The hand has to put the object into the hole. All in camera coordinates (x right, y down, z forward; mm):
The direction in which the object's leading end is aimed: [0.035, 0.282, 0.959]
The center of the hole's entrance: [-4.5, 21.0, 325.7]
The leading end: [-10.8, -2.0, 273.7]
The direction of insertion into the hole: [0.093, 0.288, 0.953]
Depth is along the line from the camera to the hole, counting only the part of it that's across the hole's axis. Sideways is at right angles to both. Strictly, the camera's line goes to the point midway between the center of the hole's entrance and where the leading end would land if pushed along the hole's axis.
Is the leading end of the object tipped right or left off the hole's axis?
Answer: left

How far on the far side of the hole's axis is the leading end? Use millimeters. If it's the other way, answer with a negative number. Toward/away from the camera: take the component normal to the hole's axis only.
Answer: 7

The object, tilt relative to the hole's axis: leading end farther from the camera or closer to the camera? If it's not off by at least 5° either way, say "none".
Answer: none
